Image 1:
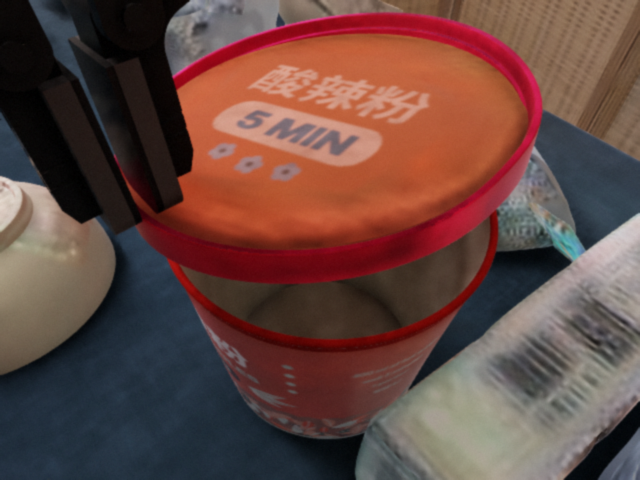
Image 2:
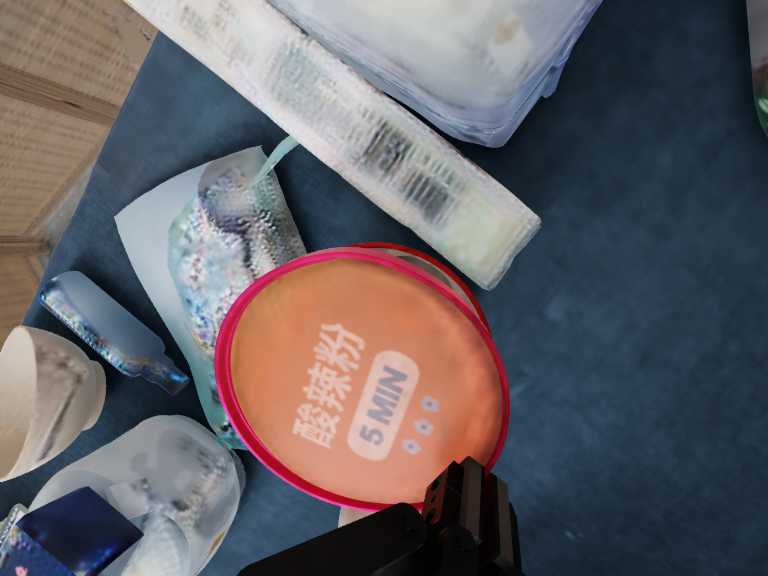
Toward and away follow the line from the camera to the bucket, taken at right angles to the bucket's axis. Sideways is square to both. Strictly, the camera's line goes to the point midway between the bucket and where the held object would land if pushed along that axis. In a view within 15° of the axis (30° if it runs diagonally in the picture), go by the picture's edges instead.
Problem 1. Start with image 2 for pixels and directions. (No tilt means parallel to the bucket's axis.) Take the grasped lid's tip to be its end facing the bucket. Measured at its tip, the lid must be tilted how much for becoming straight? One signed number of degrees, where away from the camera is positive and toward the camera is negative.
+10°

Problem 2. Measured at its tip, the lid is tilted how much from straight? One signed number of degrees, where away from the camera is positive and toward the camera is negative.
-10°

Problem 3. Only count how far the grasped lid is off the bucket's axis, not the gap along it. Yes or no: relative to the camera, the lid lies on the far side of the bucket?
Yes

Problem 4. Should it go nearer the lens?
Yes

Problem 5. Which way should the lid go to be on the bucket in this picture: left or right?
right

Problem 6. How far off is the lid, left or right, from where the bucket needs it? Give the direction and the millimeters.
0.9 mm left
